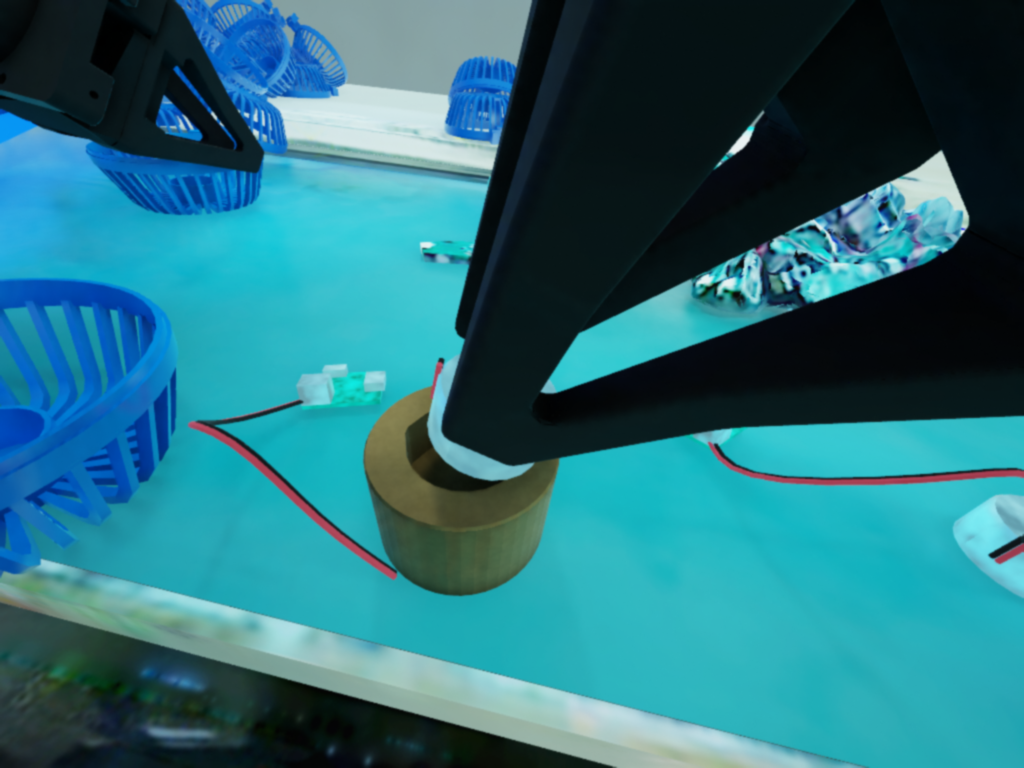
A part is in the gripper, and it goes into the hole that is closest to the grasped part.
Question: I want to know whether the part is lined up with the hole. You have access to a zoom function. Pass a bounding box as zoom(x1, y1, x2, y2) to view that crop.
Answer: zoom(380, 350, 640, 610)
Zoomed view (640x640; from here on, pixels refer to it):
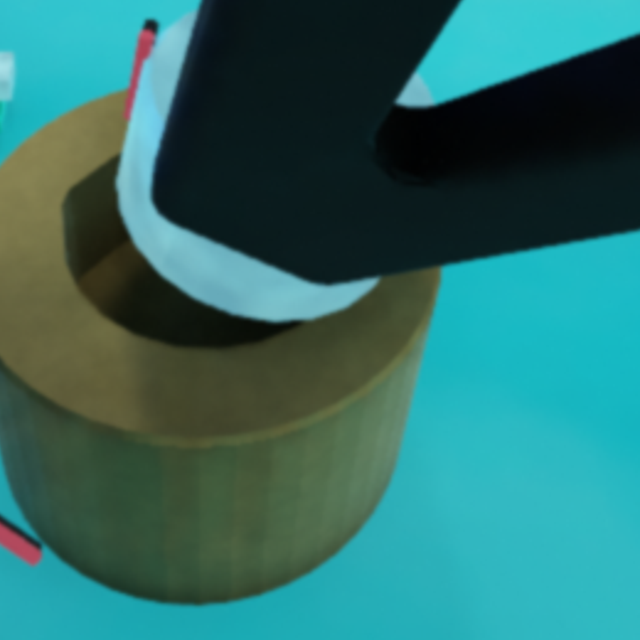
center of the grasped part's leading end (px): (262, 194)
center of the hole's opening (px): (208, 224)
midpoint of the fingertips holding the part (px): (245, 96)
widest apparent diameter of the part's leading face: 290 px
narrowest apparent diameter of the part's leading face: 220 px
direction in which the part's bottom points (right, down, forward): [-0.29, 0.69, 0.66]
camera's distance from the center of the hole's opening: 8.4 cm
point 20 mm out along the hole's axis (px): (209, 35)
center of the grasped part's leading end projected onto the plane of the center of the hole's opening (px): (260, 222)
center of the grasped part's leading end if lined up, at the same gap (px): (208, 196)

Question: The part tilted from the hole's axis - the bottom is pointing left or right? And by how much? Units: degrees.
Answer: 11.9° left

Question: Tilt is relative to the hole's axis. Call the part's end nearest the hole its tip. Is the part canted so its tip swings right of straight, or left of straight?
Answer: Left

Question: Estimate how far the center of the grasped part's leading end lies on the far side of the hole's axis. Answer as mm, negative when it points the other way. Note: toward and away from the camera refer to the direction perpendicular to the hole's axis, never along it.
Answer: 0.4

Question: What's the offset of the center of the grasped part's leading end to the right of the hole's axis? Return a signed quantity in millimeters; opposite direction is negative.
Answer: 4.4

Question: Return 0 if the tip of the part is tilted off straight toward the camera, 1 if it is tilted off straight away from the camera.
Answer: 1
